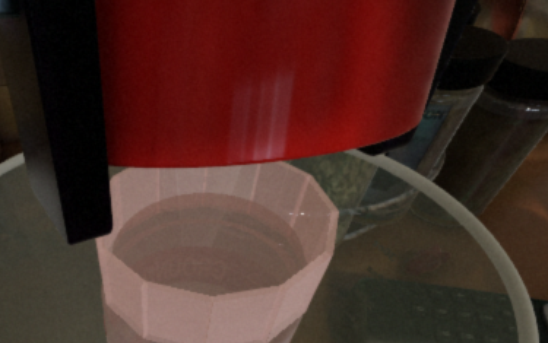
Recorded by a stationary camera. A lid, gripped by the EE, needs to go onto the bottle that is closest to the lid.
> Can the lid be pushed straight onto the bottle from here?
Not yet. Swing the lid's top 7° to the right and 18° nearer to the camera, pivoting on its lower end. Then slide it straight on.
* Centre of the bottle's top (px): (210, 209)
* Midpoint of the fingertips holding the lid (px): (220, 187)
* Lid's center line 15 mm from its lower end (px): (228, 11)
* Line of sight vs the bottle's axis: 54°
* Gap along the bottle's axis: 15.8 mm
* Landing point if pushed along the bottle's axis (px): (212, 209)
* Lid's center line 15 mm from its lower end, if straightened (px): (240, 15)
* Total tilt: 19°
